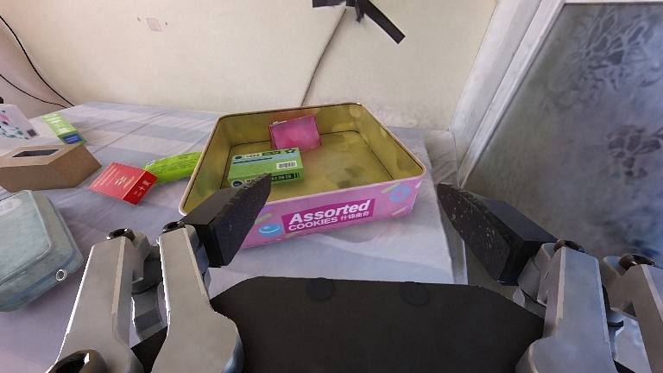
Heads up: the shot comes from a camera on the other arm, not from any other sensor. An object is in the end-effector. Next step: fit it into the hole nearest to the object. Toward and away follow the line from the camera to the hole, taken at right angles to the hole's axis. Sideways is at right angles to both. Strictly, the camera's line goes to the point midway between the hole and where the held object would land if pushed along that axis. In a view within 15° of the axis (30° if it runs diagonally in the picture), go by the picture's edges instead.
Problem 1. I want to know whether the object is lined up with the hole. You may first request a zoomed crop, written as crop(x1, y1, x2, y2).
crop(0, 80, 100, 180)
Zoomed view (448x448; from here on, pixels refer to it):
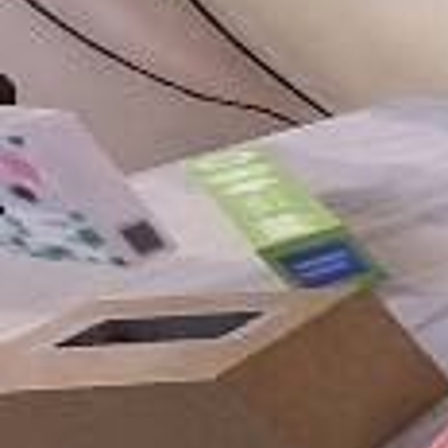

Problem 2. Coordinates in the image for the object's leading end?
(71, 251)

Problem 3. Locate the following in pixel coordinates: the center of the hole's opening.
(161, 329)

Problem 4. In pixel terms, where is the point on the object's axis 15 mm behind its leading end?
(36, 211)

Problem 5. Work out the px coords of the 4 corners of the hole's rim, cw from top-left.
(46, 348), (103, 319), (269, 310), (220, 338)

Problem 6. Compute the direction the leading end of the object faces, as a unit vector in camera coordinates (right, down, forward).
[-0.14, 0.76, 0.63]

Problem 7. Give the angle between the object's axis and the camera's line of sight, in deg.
69

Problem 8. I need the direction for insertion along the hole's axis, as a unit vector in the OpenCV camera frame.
[0.02, 0.76, 0.65]

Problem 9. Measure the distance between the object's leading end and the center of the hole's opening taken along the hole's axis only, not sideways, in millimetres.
31

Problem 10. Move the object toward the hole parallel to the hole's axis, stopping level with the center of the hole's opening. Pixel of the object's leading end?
(154, 327)

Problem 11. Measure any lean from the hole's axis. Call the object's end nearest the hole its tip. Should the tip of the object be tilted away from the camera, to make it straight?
No

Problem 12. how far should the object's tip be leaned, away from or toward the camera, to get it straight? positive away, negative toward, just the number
-7°

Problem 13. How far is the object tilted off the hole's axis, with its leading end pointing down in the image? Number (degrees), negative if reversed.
6

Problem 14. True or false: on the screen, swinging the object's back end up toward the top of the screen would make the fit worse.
True

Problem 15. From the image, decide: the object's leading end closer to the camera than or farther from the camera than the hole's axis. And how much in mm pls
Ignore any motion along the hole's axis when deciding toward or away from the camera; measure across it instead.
Hard to tell from this view: probably between 0 mm and 15 mm farther. I'd look again from closer, or from another side.
